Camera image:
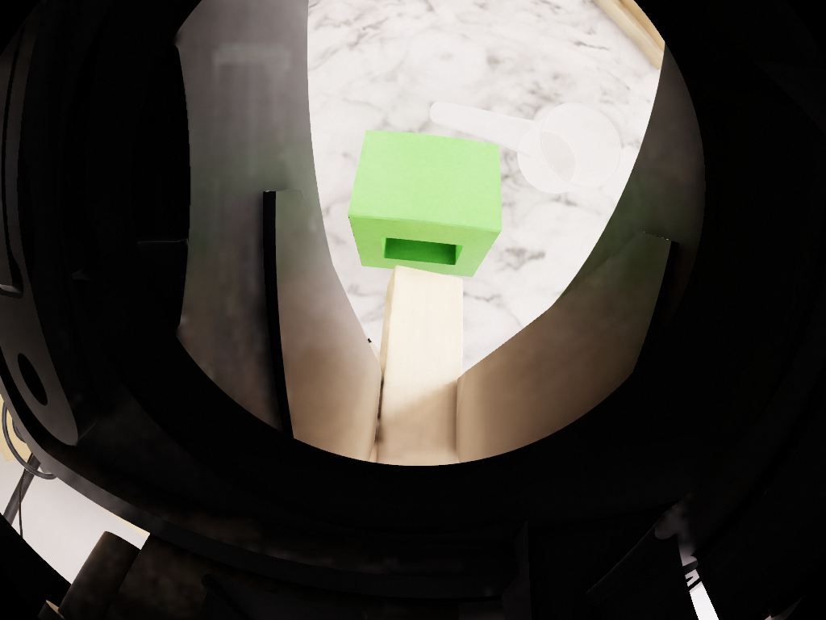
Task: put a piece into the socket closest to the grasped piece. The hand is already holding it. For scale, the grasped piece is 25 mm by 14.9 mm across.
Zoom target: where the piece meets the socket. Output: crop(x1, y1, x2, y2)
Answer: crop(170, 190, 560, 580)
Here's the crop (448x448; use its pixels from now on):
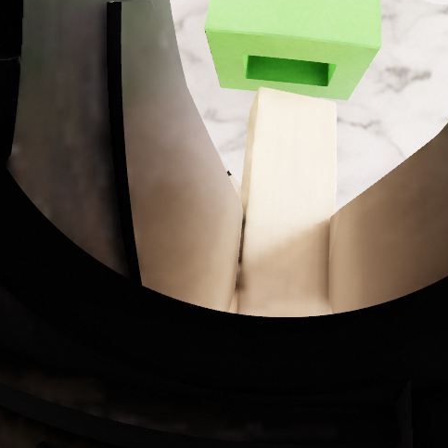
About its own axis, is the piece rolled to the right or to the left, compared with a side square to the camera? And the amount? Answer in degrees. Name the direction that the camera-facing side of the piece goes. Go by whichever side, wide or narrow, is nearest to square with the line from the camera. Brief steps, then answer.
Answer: Across its leading end, its midline runs from (254, 97) to (328, 112)
Square to the camera, that would run from (253, 103) to (330, 107)
So it's rolled about 15° to the right
Answer: right, 15°
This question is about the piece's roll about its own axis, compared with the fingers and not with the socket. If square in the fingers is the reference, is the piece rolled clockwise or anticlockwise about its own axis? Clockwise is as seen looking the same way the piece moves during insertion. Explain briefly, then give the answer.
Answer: Across its leading end, its midline runs from (254, 97) to (328, 112)
Square in the fingers, that would run from (253, 102) to (330, 108)
So it's rolled about 12° clockwise
Answer: clockwise
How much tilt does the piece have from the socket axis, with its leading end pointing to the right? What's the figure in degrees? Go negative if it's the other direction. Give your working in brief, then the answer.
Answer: Leading end at (292, 105)
50 mm back along its center line: (282, 263)
If it were straight, that would be at (277, 263)
The difference has a component of 4.2 px to the right
At about 3.49 px/mm, that's 4.2 / 3.49 = 1.2 mm
Its tail end leans asin(1.2 / 50) = 1° that way, so its leading end points to the left
Answer: -1
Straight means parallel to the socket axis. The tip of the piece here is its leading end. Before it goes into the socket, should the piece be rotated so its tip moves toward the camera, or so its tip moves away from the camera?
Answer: It should be rotated so its tip moves toward the camera.
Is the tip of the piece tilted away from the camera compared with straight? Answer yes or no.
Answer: yes
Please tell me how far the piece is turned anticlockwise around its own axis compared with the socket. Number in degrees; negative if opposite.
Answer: -12
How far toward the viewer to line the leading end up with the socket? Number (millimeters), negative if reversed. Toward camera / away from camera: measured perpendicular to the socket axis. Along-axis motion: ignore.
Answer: 0.1
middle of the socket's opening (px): (288, 71)
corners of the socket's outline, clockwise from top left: (242, 54), (337, 64), (327, 86), (245, 78)
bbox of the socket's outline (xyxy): [242, 54, 337, 86]
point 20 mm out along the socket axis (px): (282, 129)
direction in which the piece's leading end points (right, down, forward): [0.06, -0.89, 0.45]
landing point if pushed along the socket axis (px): (294, 72)
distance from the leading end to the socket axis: 2.2 mm
